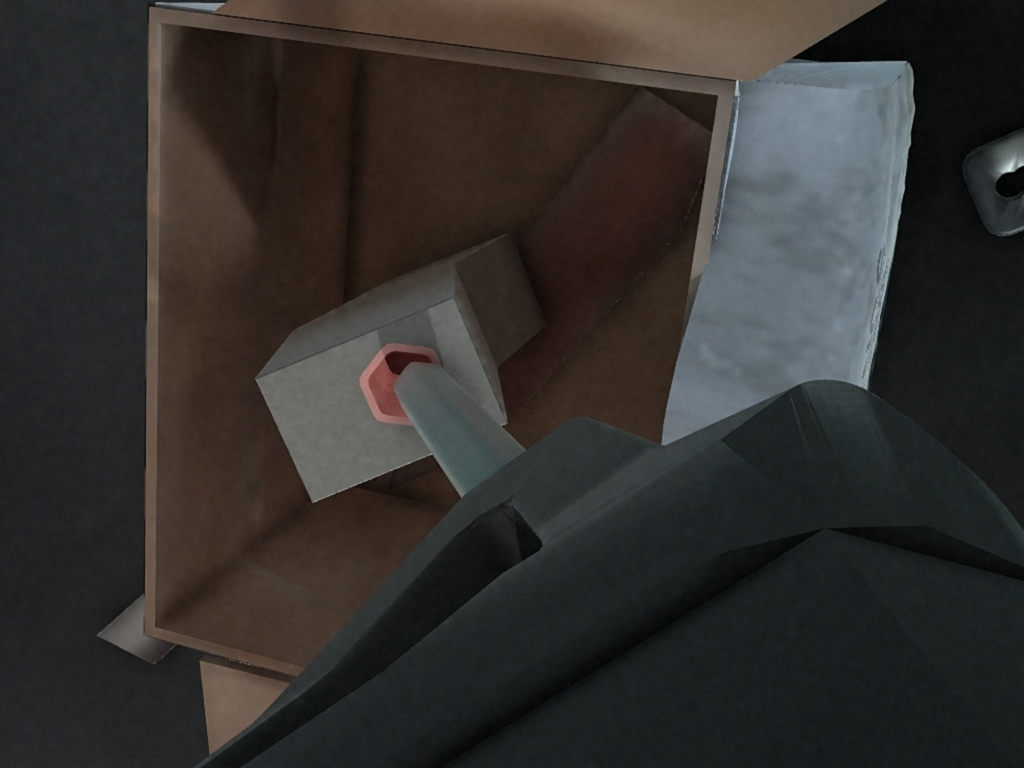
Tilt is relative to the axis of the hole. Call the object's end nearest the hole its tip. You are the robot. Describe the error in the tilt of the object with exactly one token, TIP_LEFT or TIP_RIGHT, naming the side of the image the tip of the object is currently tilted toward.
TIP_LEFT

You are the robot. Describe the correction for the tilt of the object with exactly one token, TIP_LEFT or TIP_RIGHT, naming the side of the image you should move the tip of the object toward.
TIP_RIGHT

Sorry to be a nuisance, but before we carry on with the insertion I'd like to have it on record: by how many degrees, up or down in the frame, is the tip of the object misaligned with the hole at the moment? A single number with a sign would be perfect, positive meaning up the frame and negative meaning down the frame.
-2°

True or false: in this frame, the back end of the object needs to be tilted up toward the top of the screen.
False

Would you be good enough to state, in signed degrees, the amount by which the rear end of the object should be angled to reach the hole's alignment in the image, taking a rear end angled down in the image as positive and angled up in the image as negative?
+2°

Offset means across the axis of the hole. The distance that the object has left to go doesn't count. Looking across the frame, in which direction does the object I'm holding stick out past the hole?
To the right.

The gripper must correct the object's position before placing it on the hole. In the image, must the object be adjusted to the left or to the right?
To the left

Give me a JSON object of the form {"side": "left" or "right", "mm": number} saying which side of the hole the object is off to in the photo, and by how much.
{"side": "right", "mm": 3}
